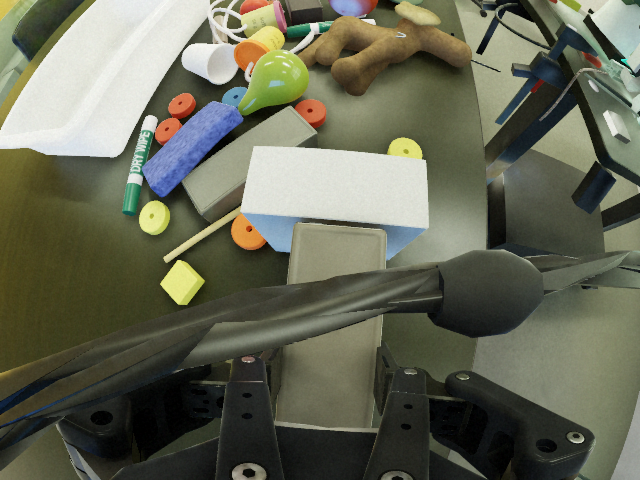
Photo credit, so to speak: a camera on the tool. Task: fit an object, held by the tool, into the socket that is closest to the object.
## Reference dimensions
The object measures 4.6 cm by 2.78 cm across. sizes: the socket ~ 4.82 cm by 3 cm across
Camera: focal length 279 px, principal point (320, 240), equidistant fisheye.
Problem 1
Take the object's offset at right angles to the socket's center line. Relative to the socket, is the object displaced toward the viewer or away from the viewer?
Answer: Toward the viewer
